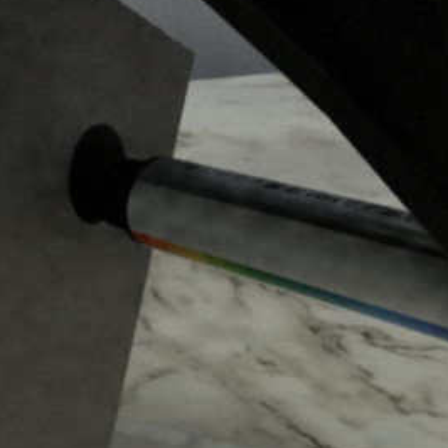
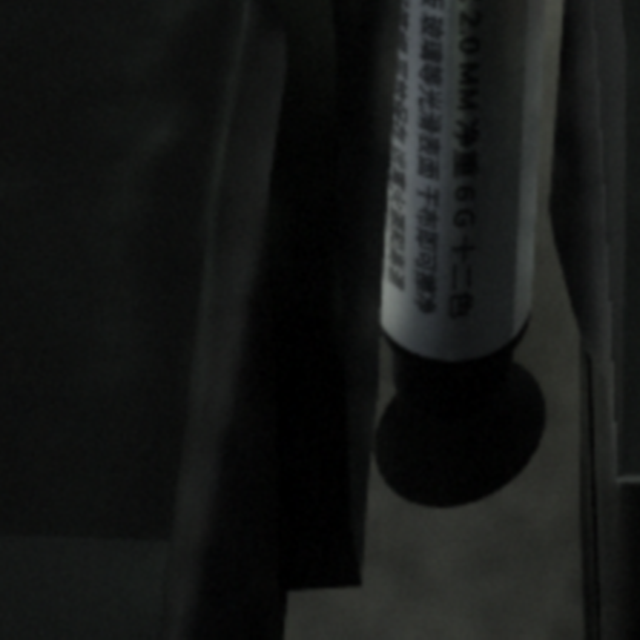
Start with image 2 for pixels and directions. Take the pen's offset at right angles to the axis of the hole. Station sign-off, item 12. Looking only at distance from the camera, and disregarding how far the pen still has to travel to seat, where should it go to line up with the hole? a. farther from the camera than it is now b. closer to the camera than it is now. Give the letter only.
b
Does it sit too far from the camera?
Yes.
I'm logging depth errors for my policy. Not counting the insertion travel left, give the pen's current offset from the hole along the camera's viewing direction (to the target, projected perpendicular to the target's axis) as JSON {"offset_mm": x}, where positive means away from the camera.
{"offset_mm": 2}
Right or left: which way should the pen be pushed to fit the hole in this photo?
It should be pushed to the left.
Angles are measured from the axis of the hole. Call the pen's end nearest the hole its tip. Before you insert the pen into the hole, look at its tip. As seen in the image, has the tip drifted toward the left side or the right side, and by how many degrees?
The left side, 16 degrees
